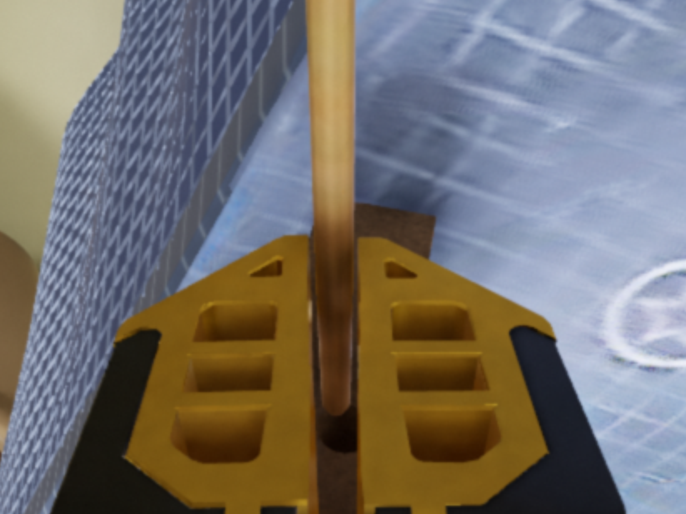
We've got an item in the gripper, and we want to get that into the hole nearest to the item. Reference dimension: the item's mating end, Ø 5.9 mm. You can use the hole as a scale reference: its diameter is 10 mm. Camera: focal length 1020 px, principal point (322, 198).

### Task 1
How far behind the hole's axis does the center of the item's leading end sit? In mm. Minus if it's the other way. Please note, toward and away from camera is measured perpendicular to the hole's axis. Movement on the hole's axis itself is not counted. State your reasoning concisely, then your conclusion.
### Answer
Leading end at (336, 409), hole at (344, 428)
Gap along the axis ≈ 6.8 mm
Pushed straight in, it lands at (333, 429)
Its miss has a component of 2.5 px toward the viewer
Scale that way ≈ 4.81 px/mm
Offset = 2.5 / 4.81 = 0.5 mm
So: -0.5
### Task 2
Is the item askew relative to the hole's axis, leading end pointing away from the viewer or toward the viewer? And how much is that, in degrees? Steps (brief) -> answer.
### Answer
If it were straight, the item would be seen about 32° from end-on
It's seen about 41° from end-on
Its back end leans 41 - 32 = 9° away from the viewer, so its leading end points toward the viewer
So: toward, 9 deg
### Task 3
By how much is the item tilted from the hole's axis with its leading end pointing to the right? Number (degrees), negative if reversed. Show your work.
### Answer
Leading end at (336, 409)
50 mm back along its center line: (333, 185)
If it were straight, that would be at (357, 223)
The difference has a component of 29.9 px to the left
At about 6.87 px/mm, that's 29.9 / 6.87 = 4.4 mm
Its back end leans asin(4.4 / 50) = 5° that way, so its leading end points to the right
So: 5
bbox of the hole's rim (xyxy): [317, 404, 371, 452]
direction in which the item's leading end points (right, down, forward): [0.02, 0.79, 0.61]
